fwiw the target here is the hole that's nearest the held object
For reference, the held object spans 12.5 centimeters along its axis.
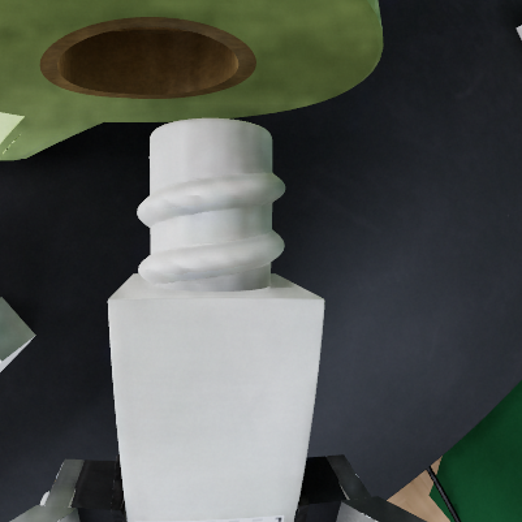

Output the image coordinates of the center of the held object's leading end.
(211, 132)

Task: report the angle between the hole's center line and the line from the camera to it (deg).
66 degrees

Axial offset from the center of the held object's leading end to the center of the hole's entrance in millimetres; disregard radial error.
11.0 mm

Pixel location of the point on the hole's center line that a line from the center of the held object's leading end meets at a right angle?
(147, 128)

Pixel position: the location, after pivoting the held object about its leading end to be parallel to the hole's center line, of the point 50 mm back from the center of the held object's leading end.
(208, 411)

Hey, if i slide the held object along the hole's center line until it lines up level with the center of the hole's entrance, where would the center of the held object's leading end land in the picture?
(210, 74)

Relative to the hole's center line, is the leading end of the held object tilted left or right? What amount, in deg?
0 degrees

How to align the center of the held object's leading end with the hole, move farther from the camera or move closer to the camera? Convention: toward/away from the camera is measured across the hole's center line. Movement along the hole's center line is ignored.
Closer

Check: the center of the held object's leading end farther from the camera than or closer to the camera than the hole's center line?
Farther
